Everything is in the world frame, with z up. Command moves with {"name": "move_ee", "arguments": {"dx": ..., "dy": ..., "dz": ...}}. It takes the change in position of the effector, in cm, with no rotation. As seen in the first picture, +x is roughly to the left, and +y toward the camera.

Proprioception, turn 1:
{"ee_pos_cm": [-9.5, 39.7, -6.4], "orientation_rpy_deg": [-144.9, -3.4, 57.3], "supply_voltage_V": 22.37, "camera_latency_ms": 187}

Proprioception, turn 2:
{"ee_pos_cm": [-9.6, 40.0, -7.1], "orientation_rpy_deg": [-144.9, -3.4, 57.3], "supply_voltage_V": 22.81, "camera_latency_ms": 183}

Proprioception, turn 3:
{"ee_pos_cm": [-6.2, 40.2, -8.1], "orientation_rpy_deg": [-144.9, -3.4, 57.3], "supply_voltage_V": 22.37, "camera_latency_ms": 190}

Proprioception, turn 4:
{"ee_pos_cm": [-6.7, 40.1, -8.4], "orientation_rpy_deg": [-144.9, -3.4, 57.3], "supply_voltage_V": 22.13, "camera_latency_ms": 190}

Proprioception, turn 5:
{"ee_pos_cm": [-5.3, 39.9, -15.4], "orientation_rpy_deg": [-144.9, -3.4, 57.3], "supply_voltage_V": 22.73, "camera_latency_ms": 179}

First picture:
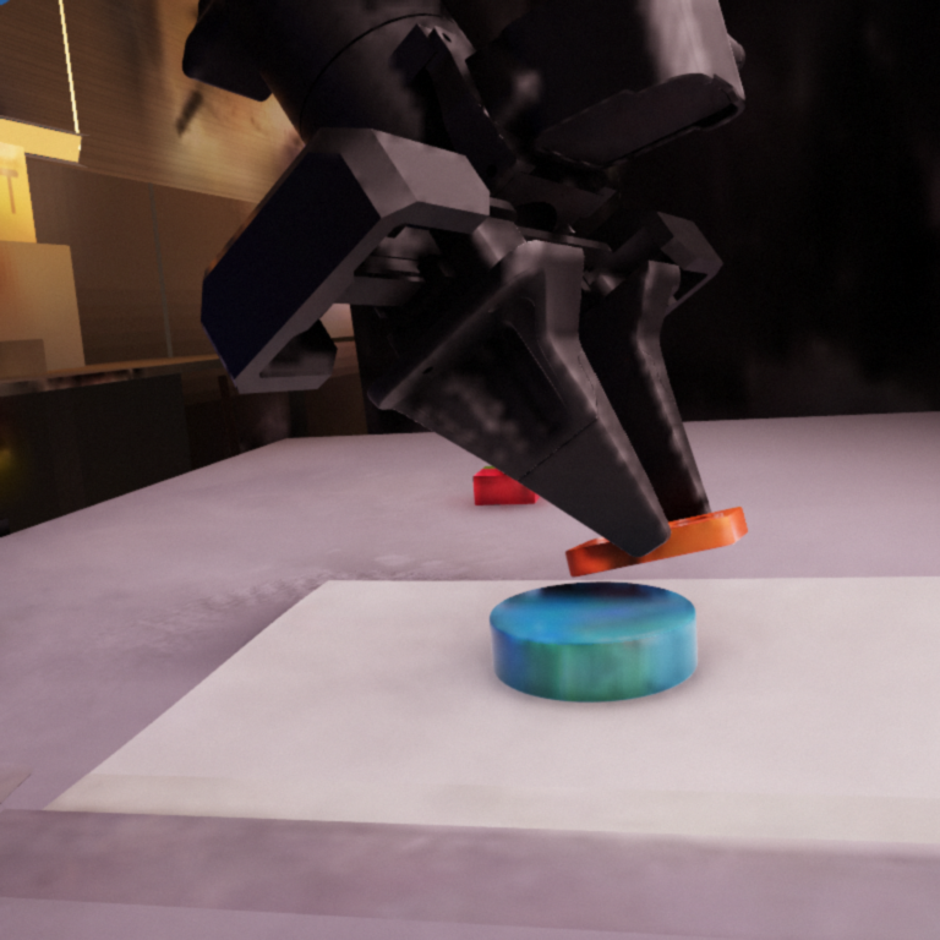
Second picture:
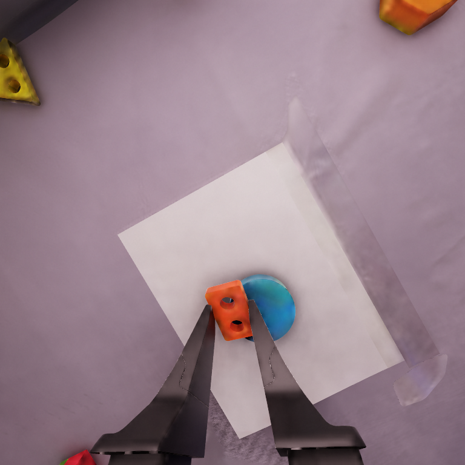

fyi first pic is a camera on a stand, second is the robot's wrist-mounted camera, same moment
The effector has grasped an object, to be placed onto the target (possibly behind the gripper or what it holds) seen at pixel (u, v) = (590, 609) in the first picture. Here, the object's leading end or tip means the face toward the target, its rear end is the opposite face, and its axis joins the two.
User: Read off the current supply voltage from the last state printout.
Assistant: 22.73 V
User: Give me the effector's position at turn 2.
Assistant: [-9.6, 40.0, -7.1]
